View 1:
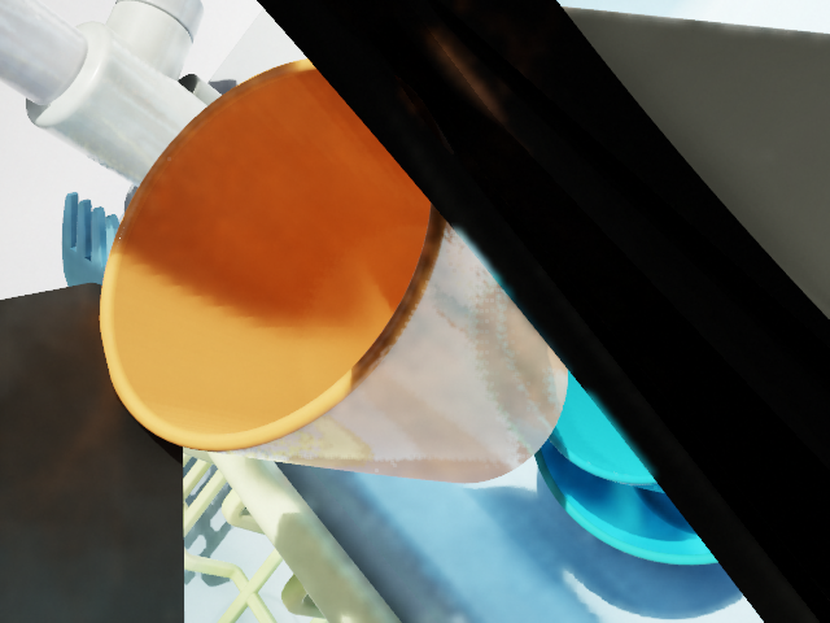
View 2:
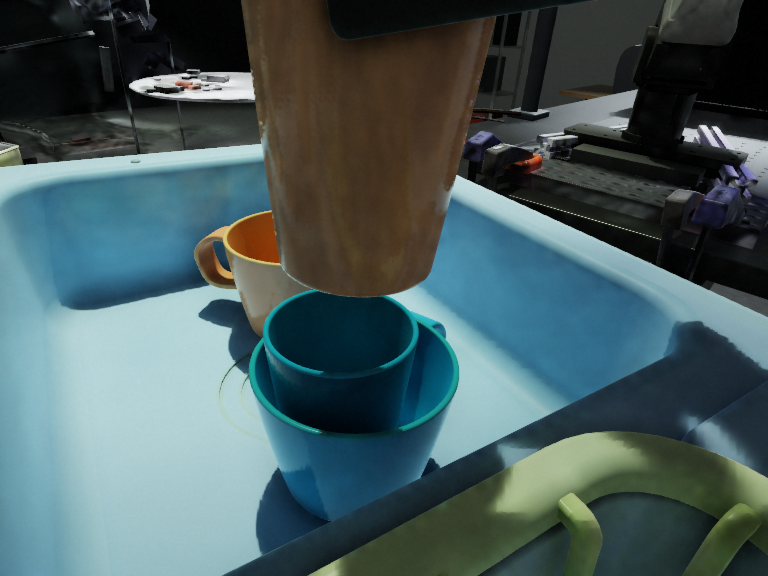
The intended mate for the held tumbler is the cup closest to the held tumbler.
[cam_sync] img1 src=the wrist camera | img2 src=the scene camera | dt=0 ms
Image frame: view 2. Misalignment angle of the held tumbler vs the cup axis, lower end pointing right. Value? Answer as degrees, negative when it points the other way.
-1
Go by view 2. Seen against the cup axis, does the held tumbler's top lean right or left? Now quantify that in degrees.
right, 1°
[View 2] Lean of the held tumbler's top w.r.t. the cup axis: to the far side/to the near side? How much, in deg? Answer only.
far side, 2°
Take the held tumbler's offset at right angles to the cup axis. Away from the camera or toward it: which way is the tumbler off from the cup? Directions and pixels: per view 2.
toward
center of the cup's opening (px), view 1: (636, 366)
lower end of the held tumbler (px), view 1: (473, 384)
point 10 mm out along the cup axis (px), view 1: (620, 348)
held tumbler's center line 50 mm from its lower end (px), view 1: (268, 247)
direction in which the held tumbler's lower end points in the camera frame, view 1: [0.47, 0.35, 0.81]
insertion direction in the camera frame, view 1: [0.50, 0.35, 0.79]
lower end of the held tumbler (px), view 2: (356, 262)
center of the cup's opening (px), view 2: (341, 325)
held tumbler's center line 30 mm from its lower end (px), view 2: (364, 105)
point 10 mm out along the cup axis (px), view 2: (342, 292)
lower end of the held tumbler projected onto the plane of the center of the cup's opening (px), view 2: (353, 374)
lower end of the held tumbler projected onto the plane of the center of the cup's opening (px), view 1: (542, 427)
